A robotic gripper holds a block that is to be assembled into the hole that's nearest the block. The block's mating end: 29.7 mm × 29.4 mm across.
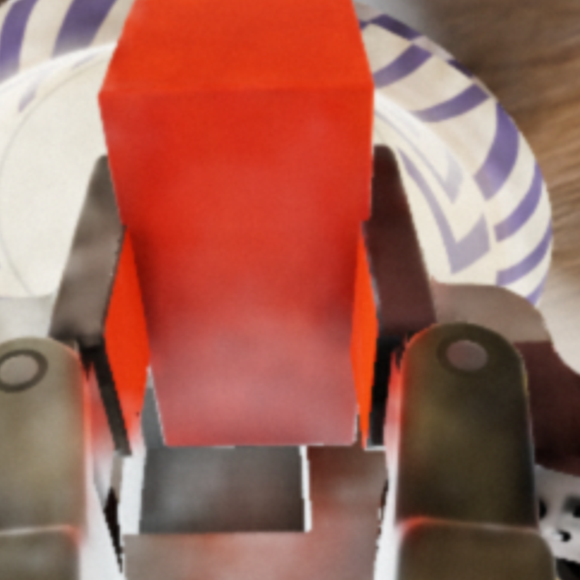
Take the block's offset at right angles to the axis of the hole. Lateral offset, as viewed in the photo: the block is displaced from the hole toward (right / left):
Right
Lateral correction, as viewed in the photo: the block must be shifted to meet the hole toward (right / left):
Left
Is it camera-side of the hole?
No.
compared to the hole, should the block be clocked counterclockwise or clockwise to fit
counterclockwise
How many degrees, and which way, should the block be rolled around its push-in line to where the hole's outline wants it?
1.6° counterclockwise.
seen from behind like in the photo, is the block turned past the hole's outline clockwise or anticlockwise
clockwise
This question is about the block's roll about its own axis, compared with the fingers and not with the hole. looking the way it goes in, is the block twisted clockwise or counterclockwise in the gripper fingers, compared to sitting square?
clockwise
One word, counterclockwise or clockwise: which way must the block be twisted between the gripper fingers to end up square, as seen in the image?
counterclockwise
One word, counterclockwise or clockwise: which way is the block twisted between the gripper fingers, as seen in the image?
clockwise
